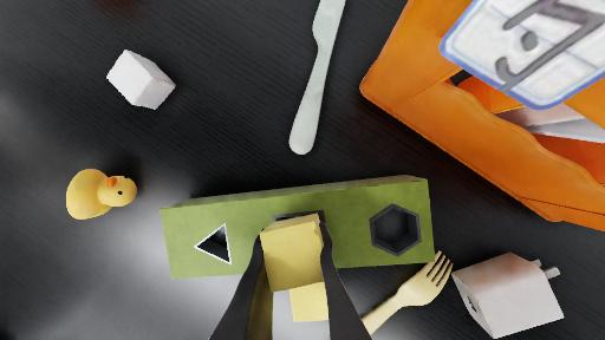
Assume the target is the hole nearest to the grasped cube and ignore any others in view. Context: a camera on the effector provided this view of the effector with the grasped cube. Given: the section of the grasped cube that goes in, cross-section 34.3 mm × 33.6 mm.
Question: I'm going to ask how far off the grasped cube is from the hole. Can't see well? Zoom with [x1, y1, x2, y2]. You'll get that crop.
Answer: [230, 170, 350, 290]
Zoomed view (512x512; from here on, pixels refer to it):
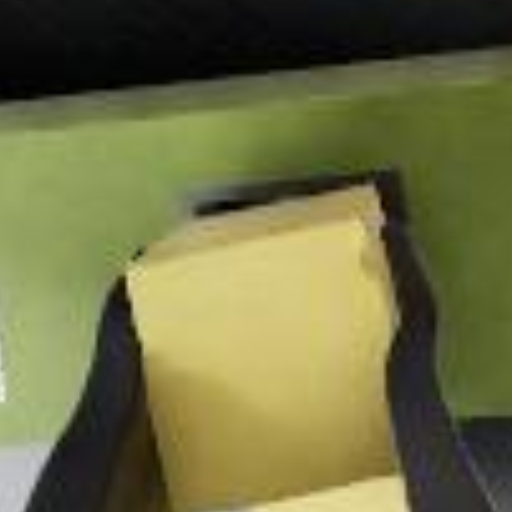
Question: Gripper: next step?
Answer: Tilt the grasped cube's rear end 2° right and 8° farther from the camera, pivoting on its leading end. Roll it 6° clockwise, as seen from its rear end. Then guide it straight in.
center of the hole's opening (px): (304, 289)
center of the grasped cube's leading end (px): (302, 297)
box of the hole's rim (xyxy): [194, 184, 417, 389]
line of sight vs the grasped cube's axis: 16°
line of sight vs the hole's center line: 24°
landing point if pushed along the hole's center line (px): (305, 287)
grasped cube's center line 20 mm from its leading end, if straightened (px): (288, 354)
